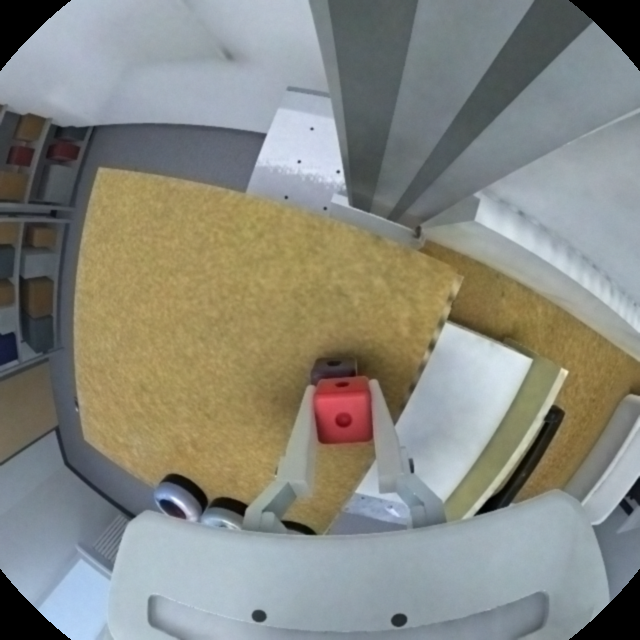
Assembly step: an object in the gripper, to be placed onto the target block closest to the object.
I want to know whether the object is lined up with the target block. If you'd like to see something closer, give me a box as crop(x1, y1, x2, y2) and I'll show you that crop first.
crop(270, 340, 400, 470)
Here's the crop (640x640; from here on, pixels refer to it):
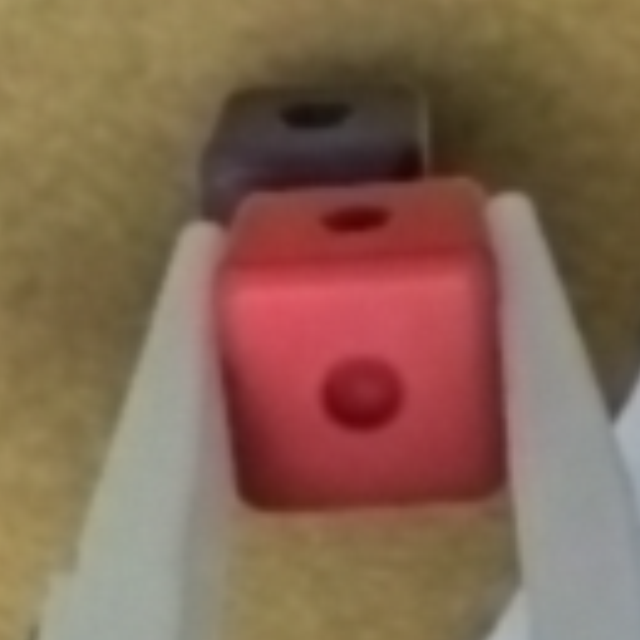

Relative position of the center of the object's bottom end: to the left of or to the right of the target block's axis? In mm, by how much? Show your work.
Leading end at (370, 294), target block at (314, 259)
Gap along the axis ≈ 15.8 mm
Pushed straight on, it lands at (374, 244)
Its miss has a component of 57.6 px to the right
Scale that way ≈ 6.68 px/mm
Offset = 57.6 / 6.68 = 8.6 mm
=> right, 8.6 mm

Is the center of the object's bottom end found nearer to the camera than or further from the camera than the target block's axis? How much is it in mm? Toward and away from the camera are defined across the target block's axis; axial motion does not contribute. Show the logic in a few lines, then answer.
Leading end at (370, 294), target block at (314, 259)
Gap along the axis ≈ 15.8 mm
Pushed straight on, it lands at (374, 244)
Its miss has a component of 22.4 px nearer to the camera
Scale that way ≈ 5.93 px/mm
Offset = 22.4 / 5.93 = 3.8 mm
=> nearer, 3.8 mm

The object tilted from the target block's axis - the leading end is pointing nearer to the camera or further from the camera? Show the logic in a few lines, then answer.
If it were straight, the object would be seen about 28° from end-on
It's seen about 21° from end-on
Its tail end leans 28 - 21 = 7° nearer to the camera, so its leading end points further from the camera
=> further

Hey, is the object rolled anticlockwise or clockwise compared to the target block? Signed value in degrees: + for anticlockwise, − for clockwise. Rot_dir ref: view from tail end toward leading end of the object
2

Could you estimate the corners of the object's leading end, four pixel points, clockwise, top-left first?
(241, 191), (479, 173), (493, 389), (265, 405)

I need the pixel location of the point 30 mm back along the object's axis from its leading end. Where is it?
(363, 384)

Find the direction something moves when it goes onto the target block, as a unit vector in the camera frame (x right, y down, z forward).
[0.12, -0.20, 0.97]

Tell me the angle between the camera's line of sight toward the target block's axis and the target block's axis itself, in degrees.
27°

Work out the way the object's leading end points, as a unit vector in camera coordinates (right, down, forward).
[0.11, -0.08, 0.99]

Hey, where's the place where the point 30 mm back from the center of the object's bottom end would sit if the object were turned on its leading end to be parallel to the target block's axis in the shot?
(358, 410)
